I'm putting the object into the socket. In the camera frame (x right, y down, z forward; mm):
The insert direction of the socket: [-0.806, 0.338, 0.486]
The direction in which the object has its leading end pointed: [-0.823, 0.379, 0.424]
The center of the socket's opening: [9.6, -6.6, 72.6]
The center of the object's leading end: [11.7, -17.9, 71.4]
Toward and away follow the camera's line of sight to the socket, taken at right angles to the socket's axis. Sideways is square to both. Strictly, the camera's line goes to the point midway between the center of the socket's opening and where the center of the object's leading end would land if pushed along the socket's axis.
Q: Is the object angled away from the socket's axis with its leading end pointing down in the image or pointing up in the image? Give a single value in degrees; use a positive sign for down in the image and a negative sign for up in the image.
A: 1
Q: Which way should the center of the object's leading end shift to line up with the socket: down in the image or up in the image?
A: Down
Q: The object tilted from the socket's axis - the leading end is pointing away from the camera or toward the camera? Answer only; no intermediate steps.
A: Toward
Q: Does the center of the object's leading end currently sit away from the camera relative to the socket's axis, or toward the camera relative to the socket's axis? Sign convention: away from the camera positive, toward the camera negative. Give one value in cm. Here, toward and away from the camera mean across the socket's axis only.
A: 0.30
